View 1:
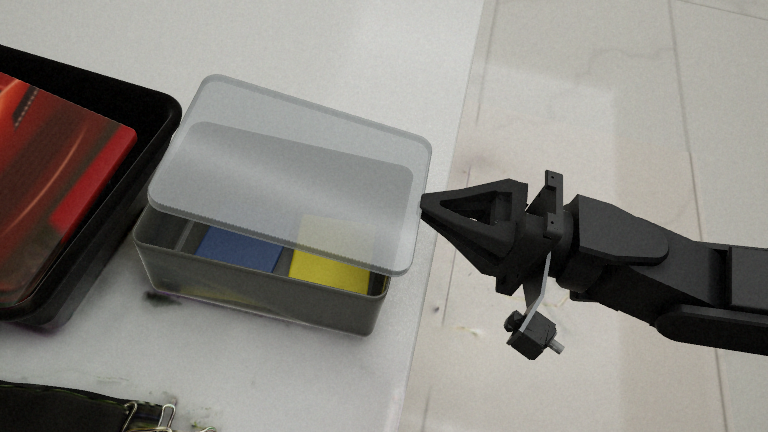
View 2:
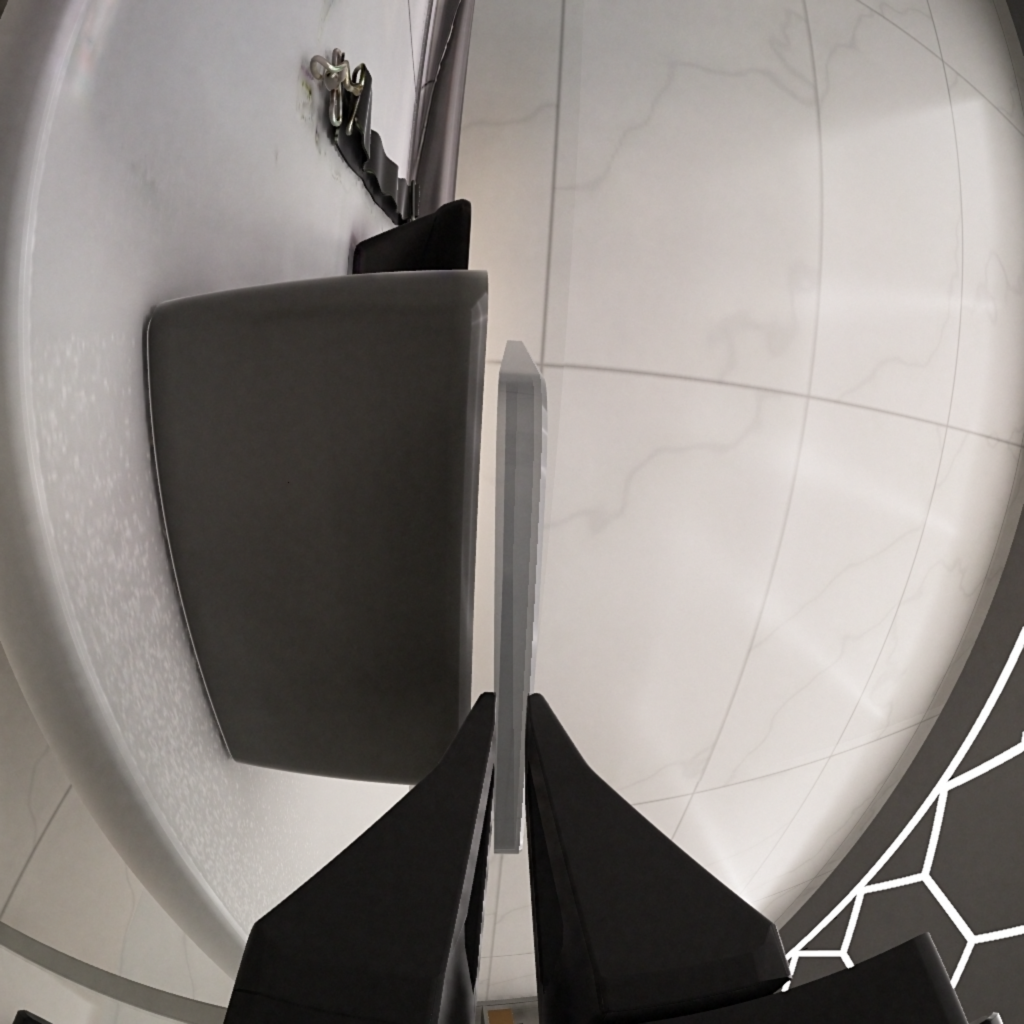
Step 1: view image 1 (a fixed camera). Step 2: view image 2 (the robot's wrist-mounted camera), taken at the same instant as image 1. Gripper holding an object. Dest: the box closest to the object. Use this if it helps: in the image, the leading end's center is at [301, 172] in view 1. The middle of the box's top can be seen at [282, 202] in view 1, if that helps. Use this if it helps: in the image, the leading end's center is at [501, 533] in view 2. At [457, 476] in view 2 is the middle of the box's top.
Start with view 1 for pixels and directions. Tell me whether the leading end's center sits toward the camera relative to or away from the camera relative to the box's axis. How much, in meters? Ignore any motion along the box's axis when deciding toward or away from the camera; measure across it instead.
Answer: Away, 0.0168 m
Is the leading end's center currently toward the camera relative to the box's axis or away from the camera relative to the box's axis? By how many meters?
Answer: Away, 0.0168 m
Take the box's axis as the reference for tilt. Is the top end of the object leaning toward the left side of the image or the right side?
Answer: Right side
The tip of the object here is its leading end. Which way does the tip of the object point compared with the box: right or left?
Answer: Left
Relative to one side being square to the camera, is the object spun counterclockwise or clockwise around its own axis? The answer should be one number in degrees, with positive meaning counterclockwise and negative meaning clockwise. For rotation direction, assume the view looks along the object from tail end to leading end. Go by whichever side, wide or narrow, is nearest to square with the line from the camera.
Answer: -4
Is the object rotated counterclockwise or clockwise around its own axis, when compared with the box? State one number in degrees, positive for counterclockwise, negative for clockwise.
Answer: 1
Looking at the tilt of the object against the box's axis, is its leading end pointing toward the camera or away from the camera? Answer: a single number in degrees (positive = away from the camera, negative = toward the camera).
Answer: 4
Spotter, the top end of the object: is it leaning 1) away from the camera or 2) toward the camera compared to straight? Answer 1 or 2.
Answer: 2
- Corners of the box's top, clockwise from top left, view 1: [194, 118], [416, 168], [386, 302], [125, 241]
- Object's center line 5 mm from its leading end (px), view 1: [302, 168]
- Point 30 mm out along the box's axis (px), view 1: [281, 177]
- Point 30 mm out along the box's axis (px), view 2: [532, 477]
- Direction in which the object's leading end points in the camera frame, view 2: [-1.00, -0.02, -0.01]
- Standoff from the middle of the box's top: 0.0175 m
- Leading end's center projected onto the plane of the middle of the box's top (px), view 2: [457, 533]
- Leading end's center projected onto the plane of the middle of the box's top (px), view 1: [300, 186]
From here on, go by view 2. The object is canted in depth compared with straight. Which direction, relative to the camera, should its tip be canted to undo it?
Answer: Toward the camera
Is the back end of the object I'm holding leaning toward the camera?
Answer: Yes.
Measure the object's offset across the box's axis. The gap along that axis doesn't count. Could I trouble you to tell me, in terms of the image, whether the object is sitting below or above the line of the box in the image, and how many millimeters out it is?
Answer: Below, 22.4 mm
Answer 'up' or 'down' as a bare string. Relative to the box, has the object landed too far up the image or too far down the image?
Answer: down
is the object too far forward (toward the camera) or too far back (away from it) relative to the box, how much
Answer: too far forward, 2.7 mm
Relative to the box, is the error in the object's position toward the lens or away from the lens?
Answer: Toward the lens
